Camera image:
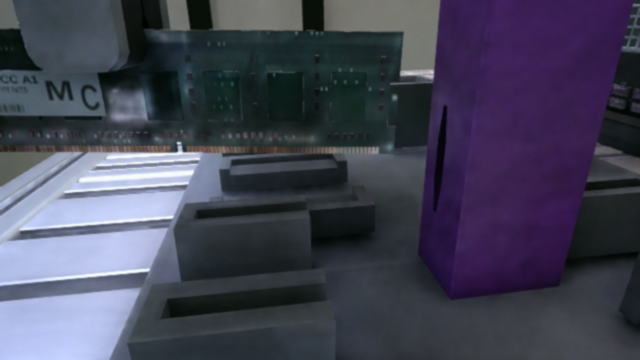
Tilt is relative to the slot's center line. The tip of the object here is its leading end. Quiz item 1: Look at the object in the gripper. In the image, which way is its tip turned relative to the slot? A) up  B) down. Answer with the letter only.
B

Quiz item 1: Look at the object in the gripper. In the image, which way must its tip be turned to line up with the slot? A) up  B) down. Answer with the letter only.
A

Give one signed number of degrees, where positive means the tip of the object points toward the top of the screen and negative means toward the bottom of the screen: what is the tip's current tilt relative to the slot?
-4

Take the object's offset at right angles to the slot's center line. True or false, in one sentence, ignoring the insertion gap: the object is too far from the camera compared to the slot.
False, it is not too far from the camera.

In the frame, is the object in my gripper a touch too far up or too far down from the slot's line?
up

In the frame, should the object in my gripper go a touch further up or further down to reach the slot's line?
down

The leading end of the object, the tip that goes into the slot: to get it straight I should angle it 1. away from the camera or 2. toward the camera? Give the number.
1

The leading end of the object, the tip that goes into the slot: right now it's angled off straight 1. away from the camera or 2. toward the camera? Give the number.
2
